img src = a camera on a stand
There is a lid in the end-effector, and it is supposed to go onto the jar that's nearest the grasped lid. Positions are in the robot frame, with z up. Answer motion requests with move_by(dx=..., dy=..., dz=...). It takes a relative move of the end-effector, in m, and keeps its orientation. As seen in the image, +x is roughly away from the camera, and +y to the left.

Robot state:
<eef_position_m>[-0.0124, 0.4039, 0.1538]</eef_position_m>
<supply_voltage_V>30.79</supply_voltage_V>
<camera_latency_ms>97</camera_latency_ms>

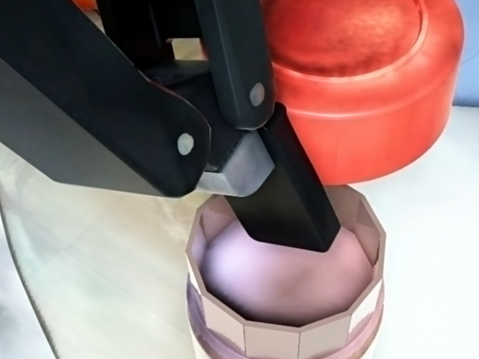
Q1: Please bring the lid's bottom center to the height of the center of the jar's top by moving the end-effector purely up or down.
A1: move_by(dx=0.0000, dy=0.0000, dz=-0.0308)
